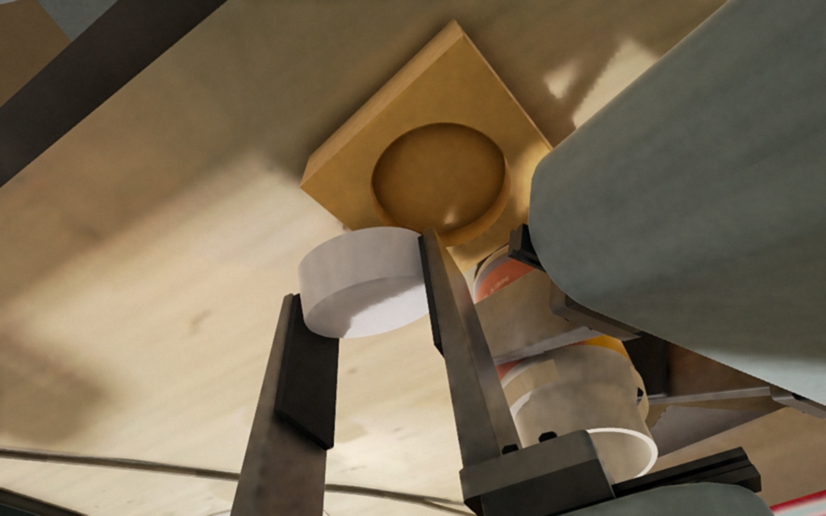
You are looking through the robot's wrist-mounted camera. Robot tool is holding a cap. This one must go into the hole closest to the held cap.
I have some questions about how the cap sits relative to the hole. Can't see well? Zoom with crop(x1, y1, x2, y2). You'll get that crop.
crop(170, 10, 570, 410)
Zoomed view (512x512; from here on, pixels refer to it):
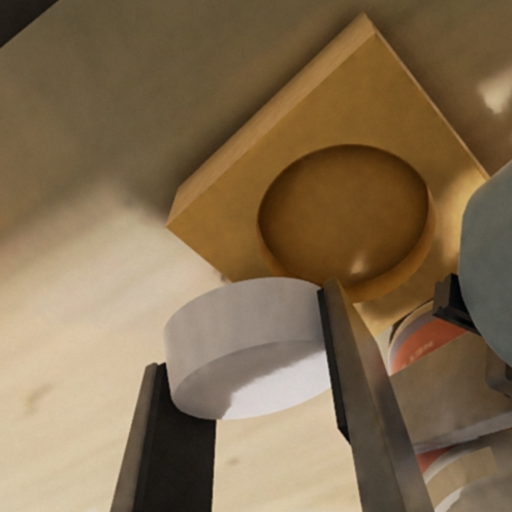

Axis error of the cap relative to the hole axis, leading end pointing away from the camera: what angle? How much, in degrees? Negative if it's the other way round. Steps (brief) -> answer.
If it were straight, the cap would be seen about 38° from end-on
It's seen about 62° from end-on
Its back end leans 62 - 38 = 24° further from the camera, so its leading end points nearer to the camera
=> -24

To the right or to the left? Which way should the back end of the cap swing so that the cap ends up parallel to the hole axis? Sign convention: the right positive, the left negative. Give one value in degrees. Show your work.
Leading end at [249, 326]
10 mm back along its center line: [256, 355]
If it were straight, that would be at [248, 347]
The difference has a component of 7.2 px to the right
At about 3.4 px/mm, that's 7.2 / 3.4 = 2.1 mm
Its back end leans asin(2.1 / 10) = 12° that way, so its leading end points to the left
=> -12

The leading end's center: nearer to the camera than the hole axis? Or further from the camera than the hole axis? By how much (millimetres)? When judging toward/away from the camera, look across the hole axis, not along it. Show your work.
Leading end at [249, 326], hole at [346, 231]
Gap along the axis ≈ 15.7 mm
Pushed straight in, it lands at [251, 297]
Its miss has a component of 62.5 px further from the camera
Scale that way ≈ 2.69 px/mm
Offset = 62.5 / 2.69 = 23.2 mm
=> 23.2 mm further

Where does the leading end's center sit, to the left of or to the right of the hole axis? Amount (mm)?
30.4 mm left

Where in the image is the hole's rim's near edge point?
[348, 144]

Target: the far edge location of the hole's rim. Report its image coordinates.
[344, 304]

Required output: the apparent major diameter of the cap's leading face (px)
173

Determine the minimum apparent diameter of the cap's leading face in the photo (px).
82

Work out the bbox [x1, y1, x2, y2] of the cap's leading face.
[162, 277, 332, 366]

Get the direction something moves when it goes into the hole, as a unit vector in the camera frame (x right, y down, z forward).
[-0.04, -0.60, 0.80]

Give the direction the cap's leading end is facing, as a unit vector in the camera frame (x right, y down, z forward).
[-0.25, -0.85, 0.46]

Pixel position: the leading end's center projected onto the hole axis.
[350, 258]
